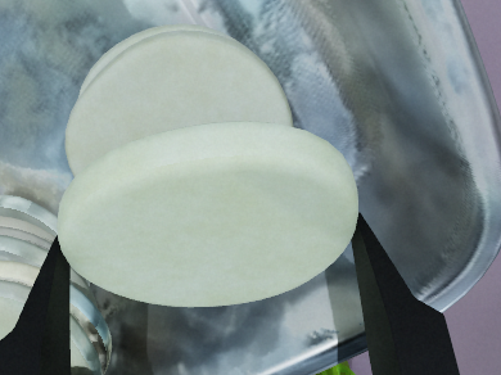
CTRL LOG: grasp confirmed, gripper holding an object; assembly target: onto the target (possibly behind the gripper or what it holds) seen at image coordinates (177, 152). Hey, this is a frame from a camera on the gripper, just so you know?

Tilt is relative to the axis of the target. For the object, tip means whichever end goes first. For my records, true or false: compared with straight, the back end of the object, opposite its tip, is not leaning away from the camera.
False

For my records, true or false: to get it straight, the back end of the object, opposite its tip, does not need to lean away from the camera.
True

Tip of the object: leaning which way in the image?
Left

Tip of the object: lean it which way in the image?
Right
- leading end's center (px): (209, 218)
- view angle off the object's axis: 59°
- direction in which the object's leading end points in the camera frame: [-0.10, -0.86, 0.50]
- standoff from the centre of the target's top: 41 mm
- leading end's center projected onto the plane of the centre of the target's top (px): (208, 152)
